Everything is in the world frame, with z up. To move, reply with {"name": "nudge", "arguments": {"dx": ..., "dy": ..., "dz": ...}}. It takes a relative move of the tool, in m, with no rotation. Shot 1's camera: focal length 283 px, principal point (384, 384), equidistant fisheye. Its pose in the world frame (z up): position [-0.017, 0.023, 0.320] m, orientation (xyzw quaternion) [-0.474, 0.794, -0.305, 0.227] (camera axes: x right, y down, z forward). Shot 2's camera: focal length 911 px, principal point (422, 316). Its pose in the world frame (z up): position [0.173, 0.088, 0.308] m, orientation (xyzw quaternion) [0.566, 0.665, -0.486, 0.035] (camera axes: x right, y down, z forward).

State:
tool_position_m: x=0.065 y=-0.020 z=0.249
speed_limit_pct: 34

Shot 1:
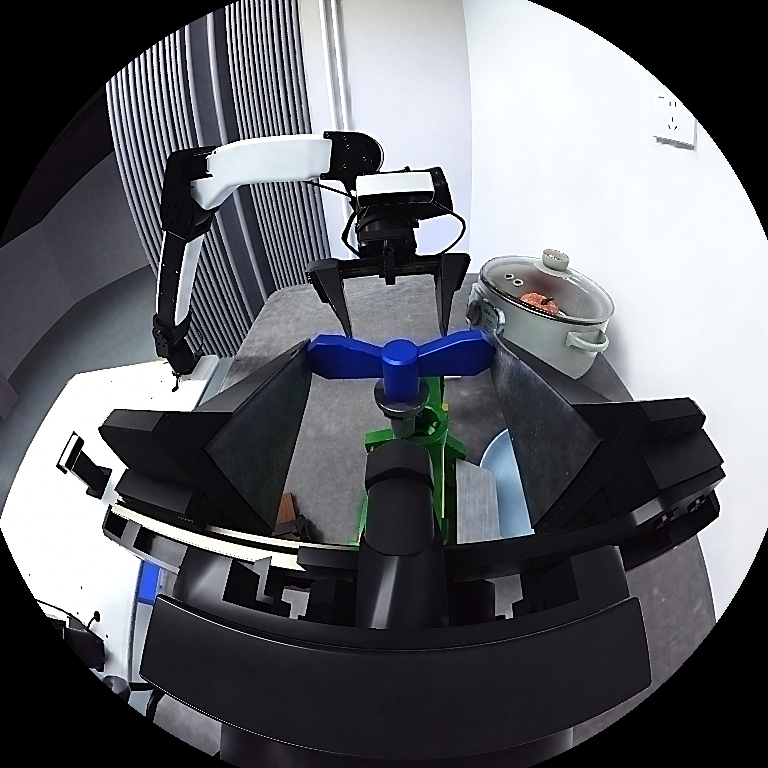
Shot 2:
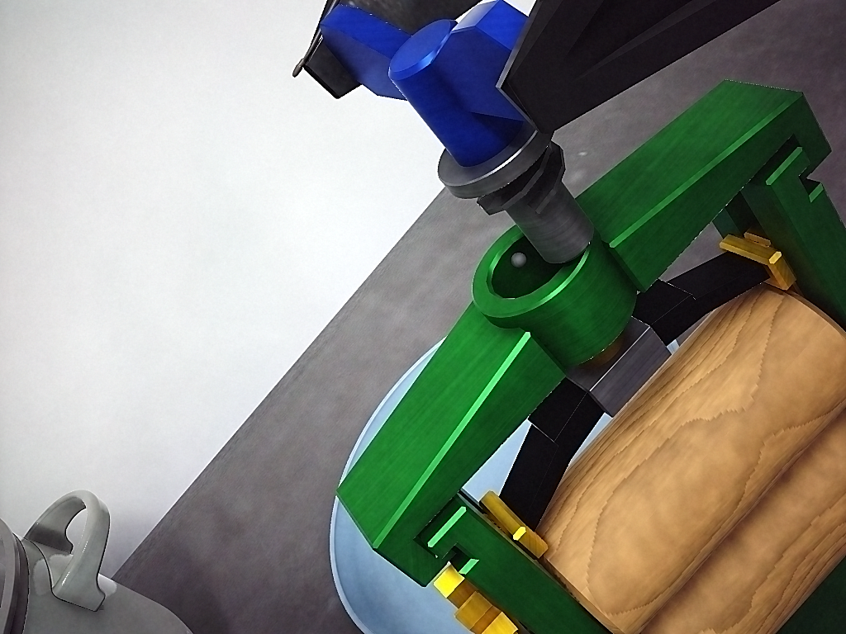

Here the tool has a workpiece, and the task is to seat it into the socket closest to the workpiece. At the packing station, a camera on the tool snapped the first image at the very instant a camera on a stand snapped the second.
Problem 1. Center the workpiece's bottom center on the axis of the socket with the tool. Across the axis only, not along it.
{"name": "nudge", "arguments": {"dx": 0.001, "dy": -0.011, "dz": 0.000}}
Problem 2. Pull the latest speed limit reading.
34%
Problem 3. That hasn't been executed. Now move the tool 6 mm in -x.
{"name": "nudge", "arguments": {"dx": -0.006, "dy": 0.000, "dz": 0.000}}
